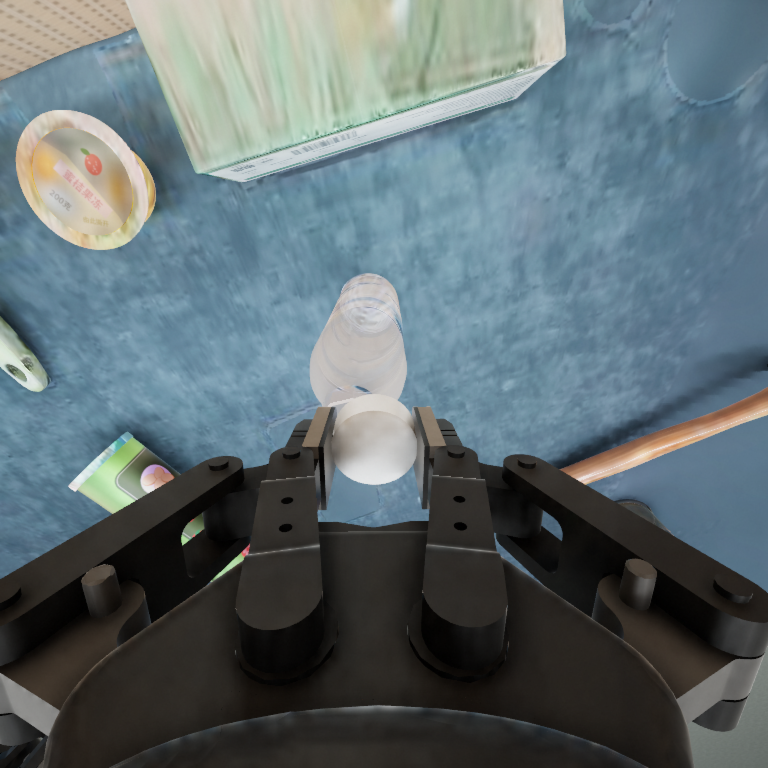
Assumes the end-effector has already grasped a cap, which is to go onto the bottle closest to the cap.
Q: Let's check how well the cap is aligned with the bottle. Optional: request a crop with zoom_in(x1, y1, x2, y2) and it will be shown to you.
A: zoom_in(270, 320, 470, 520)
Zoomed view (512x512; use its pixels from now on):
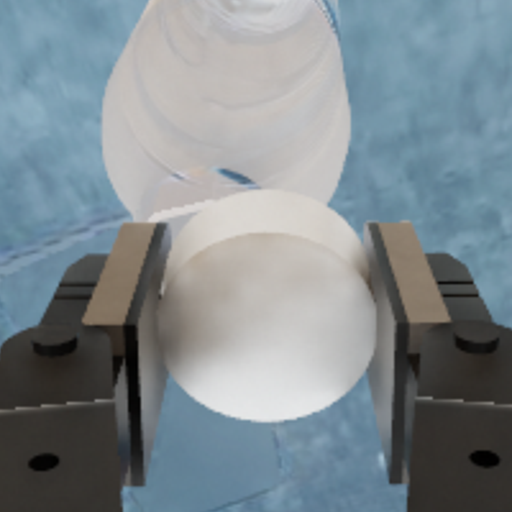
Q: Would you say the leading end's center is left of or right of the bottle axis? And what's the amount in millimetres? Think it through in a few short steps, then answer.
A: Leading end at [267, 282], bottle at [203, 268]
Gap along the axis ≈ 14.1 mm
Pushed straight on, it lands at [269, 238]
Its miss has a component of 62.7 px right
Scale that way ≈ 6.19 px/mm
Offset = 62.7 / 6.19 = 10.1 mm
So: right, 10.1 mm
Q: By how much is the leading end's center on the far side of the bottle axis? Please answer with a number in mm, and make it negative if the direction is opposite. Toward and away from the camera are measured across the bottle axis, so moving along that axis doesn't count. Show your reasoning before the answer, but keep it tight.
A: Leading end at [267, 282], bottle at [203, 268]
Gap along the axis ≈ 14.1 mm
Pushed straight on, it lands at [269, 238]
Its miss has a component of 37.6 px towards the camera
Scale that way ≈ 5.45 px/mm
Offset = 37.6 / 5.45 = 6.9 mm
So: -6.9
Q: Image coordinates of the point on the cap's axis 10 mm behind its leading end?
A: [267, 318]
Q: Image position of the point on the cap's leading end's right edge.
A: [368, 291]
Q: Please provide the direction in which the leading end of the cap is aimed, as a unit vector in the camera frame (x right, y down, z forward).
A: [-0.02, -0.40, 0.91]
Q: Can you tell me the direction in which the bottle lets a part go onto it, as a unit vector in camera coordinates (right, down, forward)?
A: [0.00, -0.40, 0.92]
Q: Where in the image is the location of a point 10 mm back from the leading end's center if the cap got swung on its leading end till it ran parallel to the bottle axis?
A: [265, 318]
